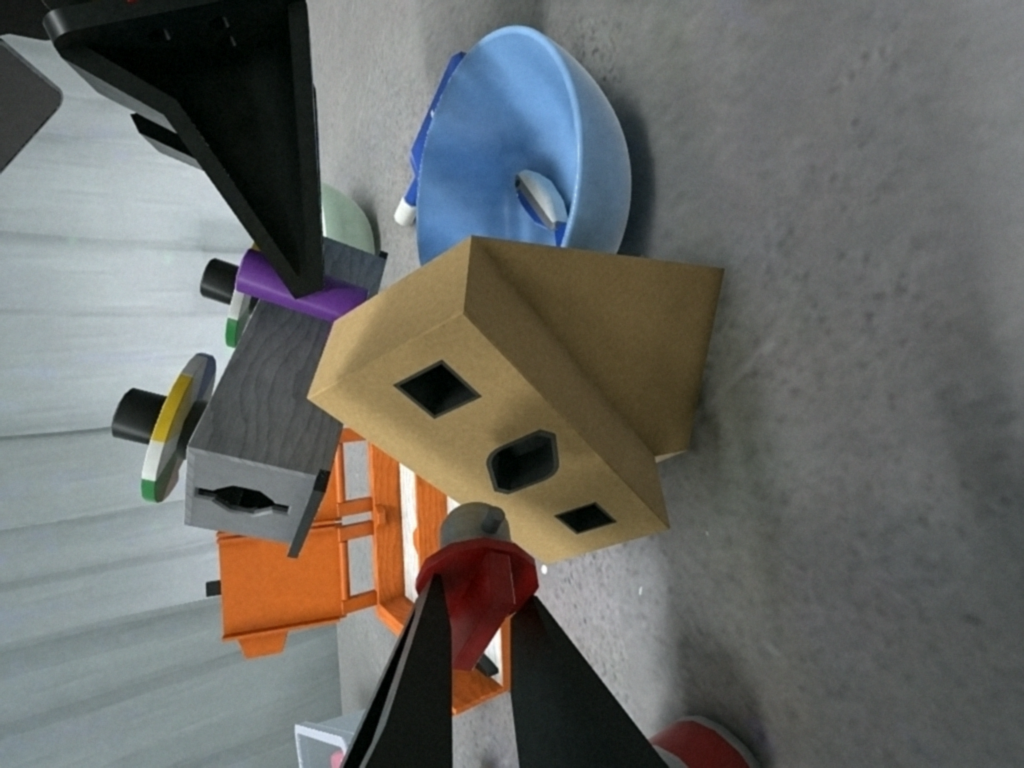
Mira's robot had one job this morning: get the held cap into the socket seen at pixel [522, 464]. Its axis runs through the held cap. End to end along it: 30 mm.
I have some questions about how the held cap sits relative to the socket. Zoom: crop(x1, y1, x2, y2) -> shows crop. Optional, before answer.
crop(250, 250, 730, 730)
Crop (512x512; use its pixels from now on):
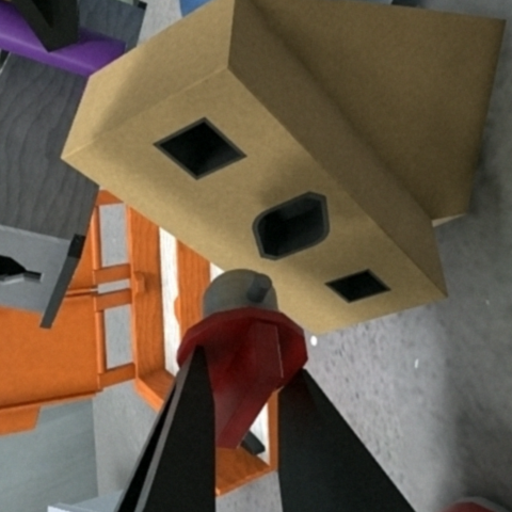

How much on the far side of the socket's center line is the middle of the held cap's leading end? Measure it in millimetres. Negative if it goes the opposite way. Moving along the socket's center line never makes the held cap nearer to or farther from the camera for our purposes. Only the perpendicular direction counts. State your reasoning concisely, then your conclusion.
Leading end at x=239, y=289, socket at x=291, y=228
Gap along the axis ≈ 22.5 mm
Pushed straight in, it lands at x=243, y=210
Its miss has a component of 17.3 px nearer to the camera
Scale that way ≈ 2.23 px/mm
Offset = 17.3 / 2.23 = 7.8 mm
Final answer: -7.8

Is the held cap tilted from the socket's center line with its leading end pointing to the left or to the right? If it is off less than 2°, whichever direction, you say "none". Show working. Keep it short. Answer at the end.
Leading end at x=239, y=289
30 mm back along its center line: x=247, y=412
If it were straight, that would be at x=230, y=430
The difference has a component of 16.8 px to the right
At about 5.27 px/mm, that's 16.8 / 5.27 = 3.2 mm
Its rear end leans asin(3.2 / 30) = 6° that way, so its leading end points to the left
Final answer: Left

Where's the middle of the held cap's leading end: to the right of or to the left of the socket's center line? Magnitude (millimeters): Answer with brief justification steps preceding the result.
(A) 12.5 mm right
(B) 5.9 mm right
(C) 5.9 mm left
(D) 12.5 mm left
Leading end at x=239, y=289, socket at x=291, y=228
Gap along the axis ≈ 22.5 mm
Pushed straight in, it lands at x=243, y=210
Its miss has a component of 47.8 px to the left
Scale that way ≈ 3.81 px/mm
Offset = 47.8 / 3.81 = 12.5 mm
Final answer: D

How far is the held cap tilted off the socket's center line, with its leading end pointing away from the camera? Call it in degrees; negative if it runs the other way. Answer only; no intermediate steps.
14

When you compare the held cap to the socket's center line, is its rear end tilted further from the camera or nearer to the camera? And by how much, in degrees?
14° nearer

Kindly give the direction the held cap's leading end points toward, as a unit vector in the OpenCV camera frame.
[-0.11, -0.55, 0.83]

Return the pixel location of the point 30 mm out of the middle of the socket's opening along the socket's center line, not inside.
x=292, y=336

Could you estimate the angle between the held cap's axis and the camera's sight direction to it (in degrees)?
48

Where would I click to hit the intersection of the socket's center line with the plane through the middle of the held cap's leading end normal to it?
x=292, y=306
